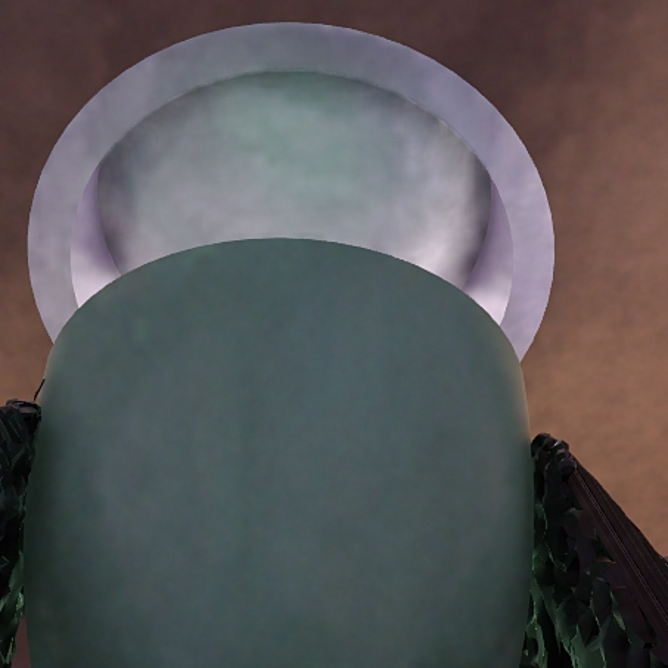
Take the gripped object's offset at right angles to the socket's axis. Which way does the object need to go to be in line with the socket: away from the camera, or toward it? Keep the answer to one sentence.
It needs to go toward the camera.
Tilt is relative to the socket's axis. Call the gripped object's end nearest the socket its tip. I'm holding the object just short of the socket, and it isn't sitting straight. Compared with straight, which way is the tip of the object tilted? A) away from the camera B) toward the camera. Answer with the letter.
B
